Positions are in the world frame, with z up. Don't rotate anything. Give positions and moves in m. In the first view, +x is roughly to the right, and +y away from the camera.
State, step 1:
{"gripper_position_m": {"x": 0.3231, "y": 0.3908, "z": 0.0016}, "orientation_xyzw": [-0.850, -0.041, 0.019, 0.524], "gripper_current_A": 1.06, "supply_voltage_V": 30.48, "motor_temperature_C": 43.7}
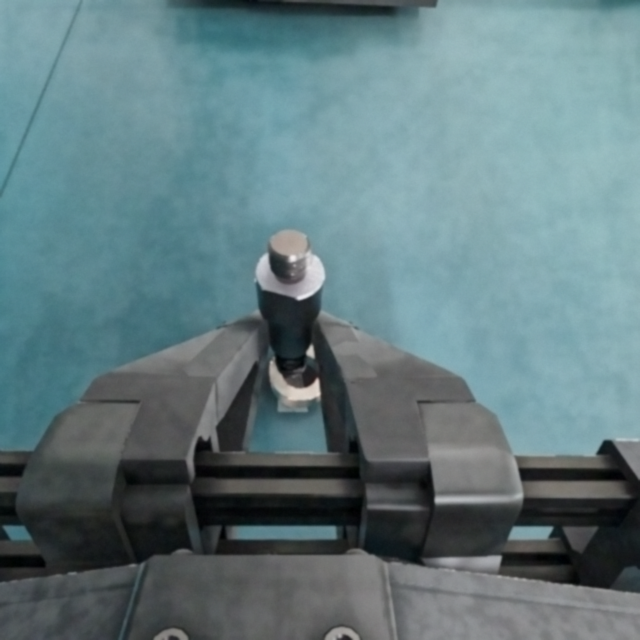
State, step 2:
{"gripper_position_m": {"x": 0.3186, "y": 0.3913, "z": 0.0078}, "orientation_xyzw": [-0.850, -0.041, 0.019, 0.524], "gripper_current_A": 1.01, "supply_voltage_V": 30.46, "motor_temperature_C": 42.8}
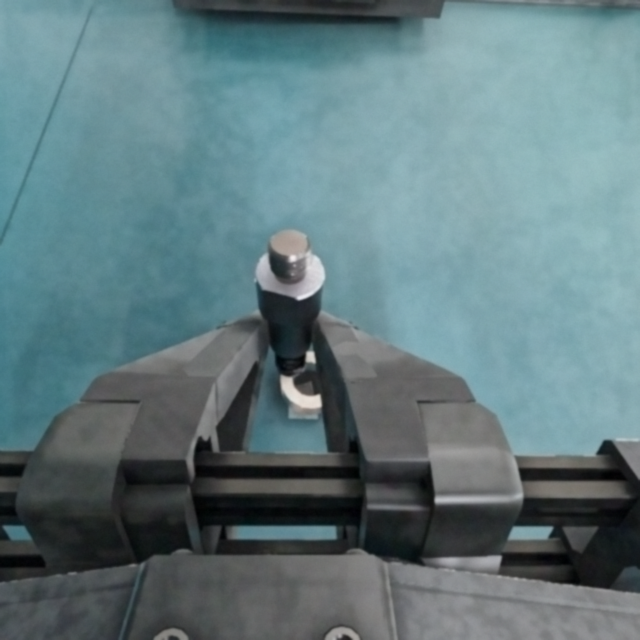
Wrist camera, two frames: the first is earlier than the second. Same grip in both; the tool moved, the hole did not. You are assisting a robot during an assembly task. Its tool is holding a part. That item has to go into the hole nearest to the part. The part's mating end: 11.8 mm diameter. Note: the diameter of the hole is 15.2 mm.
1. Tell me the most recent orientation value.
[-0.850, -0.041, 0.019, 0.524]
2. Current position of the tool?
{"x": 0.3186, "y": 0.3913, "z": 0.0078}
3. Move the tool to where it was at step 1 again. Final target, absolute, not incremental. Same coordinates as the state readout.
{"x": 0.3231, "y": 0.3908, "z": 0.0016}
